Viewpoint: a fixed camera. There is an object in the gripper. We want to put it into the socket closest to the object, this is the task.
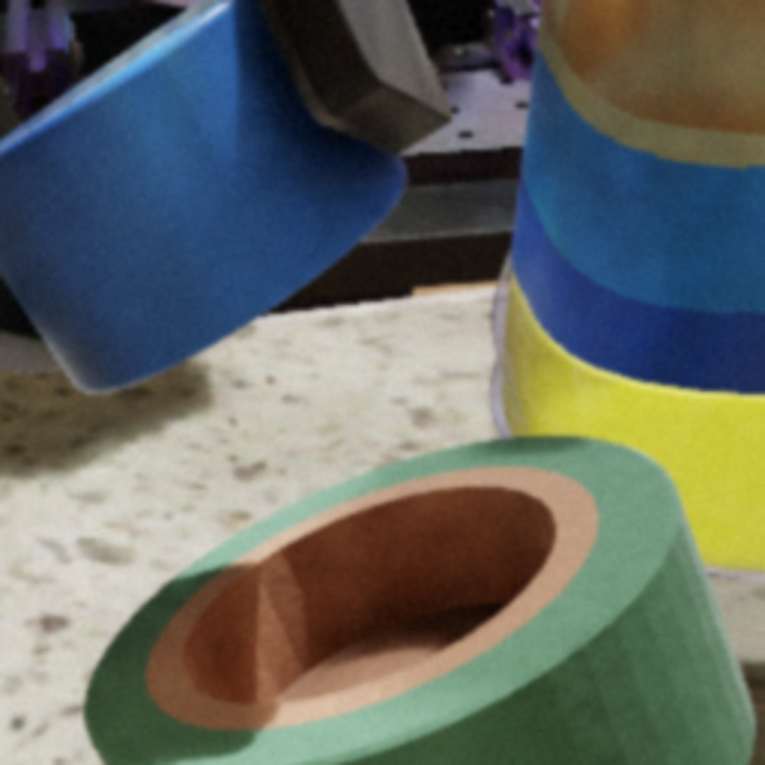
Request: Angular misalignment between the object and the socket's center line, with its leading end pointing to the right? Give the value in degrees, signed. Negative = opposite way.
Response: 8
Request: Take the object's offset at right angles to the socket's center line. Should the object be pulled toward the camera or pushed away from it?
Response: pulled
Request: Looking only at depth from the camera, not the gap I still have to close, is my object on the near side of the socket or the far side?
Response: It's on the far side.
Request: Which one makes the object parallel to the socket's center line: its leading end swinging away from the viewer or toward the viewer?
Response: Away
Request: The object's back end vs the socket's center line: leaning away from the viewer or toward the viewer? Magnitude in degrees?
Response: Away, 2°
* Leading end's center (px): (242, 287)
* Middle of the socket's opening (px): (361, 588)
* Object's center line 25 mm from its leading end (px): (116, 83)
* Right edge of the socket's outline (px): (550, 507)
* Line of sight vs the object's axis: 79°
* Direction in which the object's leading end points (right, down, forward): [0.55, 0.78, 0.29]
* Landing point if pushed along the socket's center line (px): (356, 548)
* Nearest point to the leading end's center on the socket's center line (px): (241, 314)
